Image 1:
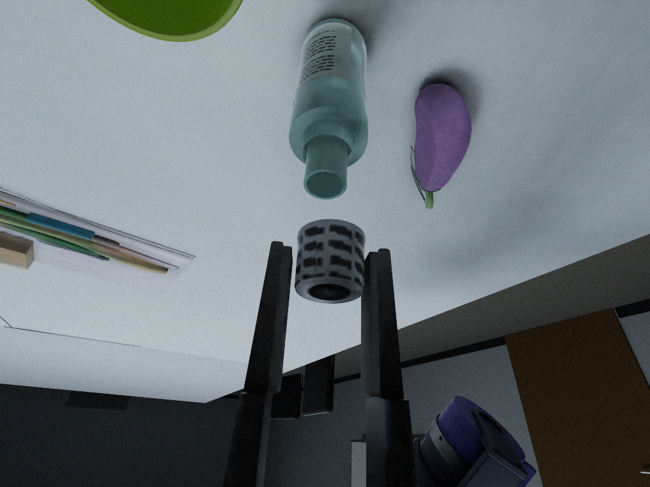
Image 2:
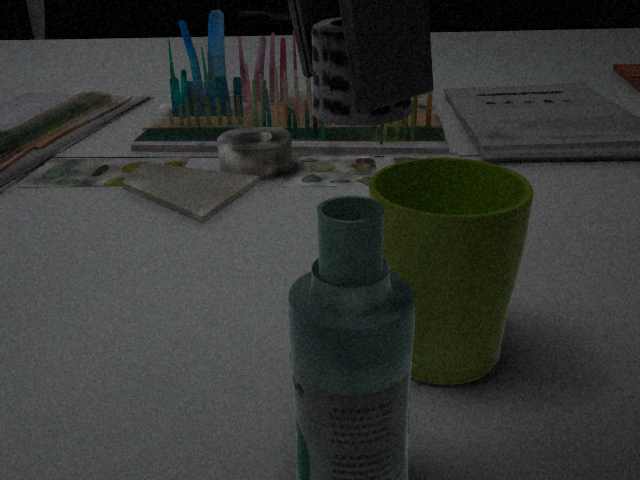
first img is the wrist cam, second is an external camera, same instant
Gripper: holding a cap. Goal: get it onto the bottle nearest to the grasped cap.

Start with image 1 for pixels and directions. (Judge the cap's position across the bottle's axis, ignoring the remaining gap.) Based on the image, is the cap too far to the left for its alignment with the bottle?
No
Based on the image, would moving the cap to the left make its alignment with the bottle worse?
No
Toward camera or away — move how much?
1.8 mm away from the camera.
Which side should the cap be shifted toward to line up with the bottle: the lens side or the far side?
the far side
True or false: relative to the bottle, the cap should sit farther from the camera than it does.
True
